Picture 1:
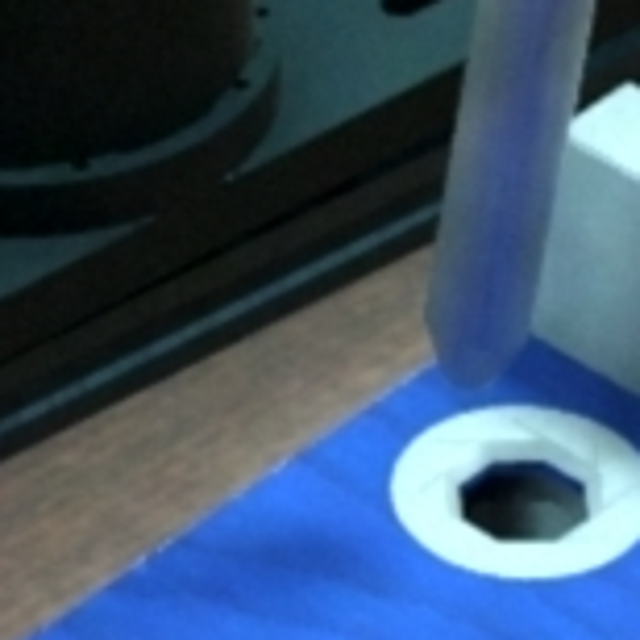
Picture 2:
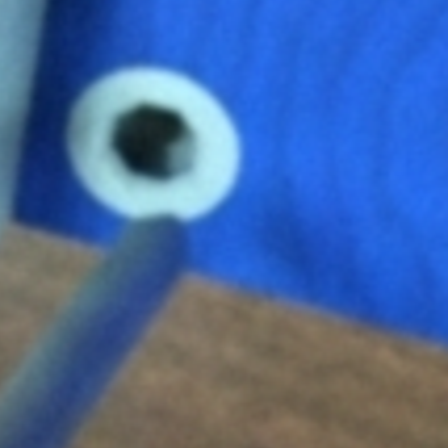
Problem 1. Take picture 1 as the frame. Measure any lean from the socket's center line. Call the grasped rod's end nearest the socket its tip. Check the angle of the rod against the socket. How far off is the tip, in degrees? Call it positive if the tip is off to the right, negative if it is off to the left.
-6°

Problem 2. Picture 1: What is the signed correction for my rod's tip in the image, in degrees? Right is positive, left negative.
6°

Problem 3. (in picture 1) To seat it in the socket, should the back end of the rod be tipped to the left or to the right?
left

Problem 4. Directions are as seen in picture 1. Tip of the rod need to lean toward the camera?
No

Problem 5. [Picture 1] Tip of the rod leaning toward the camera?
Yes

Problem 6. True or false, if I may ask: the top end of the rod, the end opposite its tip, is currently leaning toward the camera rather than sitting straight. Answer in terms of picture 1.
False

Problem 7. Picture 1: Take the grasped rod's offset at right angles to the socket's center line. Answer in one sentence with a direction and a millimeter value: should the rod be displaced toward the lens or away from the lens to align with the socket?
It should be displaced 2.9 mm away from the lens.

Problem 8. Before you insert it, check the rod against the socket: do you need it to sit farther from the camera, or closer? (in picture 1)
Farther

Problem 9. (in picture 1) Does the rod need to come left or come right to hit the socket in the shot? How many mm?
Right, 4.1 mm

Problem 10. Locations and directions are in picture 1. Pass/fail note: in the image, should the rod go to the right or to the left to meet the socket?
To the right
